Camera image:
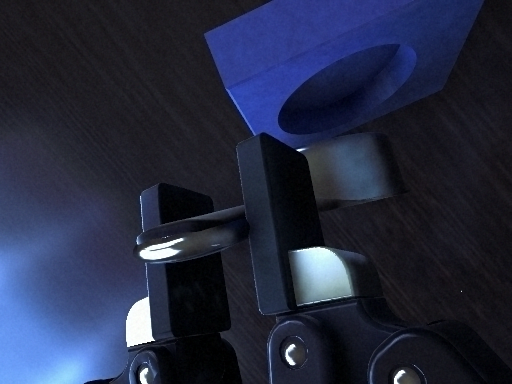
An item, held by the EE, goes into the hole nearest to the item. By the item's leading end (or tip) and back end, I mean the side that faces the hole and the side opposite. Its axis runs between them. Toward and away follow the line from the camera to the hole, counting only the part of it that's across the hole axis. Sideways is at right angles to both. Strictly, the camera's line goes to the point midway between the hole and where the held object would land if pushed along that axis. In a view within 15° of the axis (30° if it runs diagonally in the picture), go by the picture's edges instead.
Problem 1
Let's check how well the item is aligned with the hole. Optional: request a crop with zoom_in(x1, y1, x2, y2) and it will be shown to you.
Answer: zoom_in(190, 30, 490, 330)
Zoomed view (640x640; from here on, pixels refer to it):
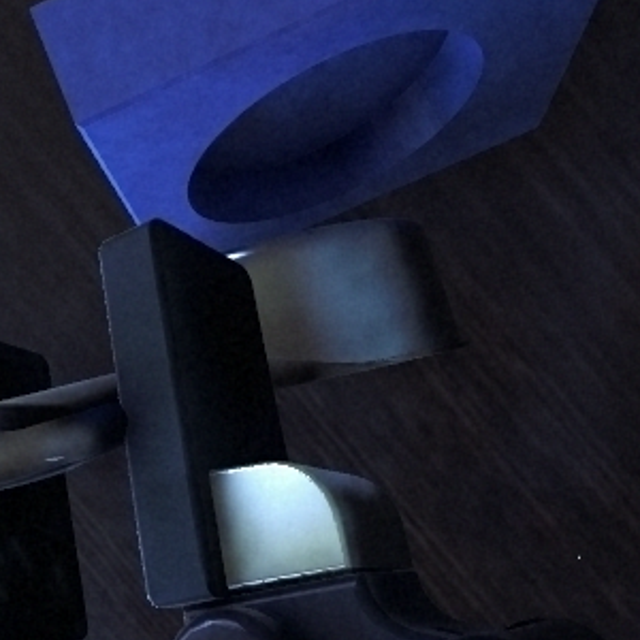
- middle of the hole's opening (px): x=332, y=139
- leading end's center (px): x=280, y=255
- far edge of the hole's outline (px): x=349, y=191
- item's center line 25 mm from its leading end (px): x=309, y=382
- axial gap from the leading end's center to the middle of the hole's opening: 11.5 mm
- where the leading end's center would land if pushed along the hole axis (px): x=257, y=204

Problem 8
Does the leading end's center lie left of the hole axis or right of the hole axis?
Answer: left

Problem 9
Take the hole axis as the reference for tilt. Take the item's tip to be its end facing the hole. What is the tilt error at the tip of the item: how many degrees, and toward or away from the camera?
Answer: 10° toward the camera

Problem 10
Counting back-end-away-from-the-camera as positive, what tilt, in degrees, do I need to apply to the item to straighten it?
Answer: -10 degrees

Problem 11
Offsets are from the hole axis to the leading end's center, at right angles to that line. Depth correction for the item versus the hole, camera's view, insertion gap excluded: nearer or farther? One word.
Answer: nearer

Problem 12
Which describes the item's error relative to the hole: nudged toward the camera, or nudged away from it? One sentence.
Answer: It's nudged away from the camera.
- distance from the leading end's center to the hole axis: 21.0 mm
